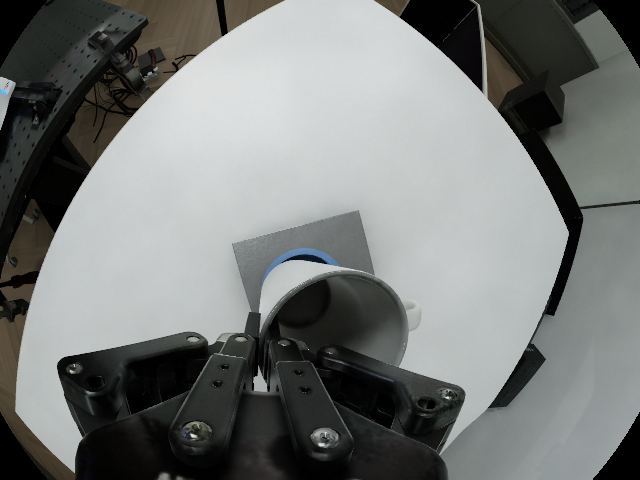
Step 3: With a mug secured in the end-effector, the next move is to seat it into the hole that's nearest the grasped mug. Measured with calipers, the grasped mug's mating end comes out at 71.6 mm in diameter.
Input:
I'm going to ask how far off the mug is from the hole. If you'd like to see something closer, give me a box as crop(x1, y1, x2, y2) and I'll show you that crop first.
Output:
crop(210, 220, 380, 390)
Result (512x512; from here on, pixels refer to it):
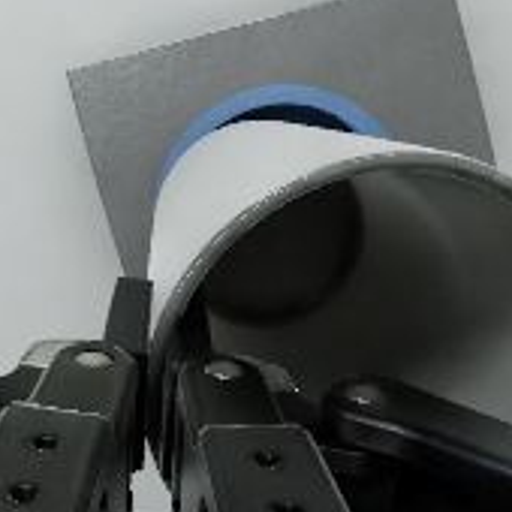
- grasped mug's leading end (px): [260, 224]
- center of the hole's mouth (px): [286, 215]
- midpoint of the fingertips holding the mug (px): [158, 330]
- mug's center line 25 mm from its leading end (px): [275, 244]
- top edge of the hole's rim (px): [286, 103]
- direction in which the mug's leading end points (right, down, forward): [-0.26, -0.02, 0.96]
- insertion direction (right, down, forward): [-0.19, 0.02, 0.98]
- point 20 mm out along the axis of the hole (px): [295, 227]
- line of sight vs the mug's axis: 16.8 degrees

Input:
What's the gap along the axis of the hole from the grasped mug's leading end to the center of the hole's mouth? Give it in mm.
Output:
Can't tell exactly when looking along the axis: about 0 to 26 mm. A side view would settle it.
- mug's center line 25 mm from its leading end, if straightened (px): [269, 241]
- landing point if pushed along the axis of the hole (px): [259, 222]
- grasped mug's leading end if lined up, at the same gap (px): [288, 218]

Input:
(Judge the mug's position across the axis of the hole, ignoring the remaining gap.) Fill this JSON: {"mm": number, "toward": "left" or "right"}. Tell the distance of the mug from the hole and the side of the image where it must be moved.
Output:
{"mm": 9.2, "toward": "right"}

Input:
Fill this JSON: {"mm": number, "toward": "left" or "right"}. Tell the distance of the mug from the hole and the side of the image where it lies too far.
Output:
{"mm": 9.2, "toward": "left"}

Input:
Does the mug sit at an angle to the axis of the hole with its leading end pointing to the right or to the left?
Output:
left

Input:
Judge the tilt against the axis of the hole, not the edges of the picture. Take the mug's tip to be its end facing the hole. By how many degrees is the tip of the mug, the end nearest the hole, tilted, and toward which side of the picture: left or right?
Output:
4.2° to the left

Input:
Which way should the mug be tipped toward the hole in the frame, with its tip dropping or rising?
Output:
dropping

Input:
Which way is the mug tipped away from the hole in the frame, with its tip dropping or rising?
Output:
rising

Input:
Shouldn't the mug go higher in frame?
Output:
Yes

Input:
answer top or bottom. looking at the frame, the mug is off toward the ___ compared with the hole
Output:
bottom
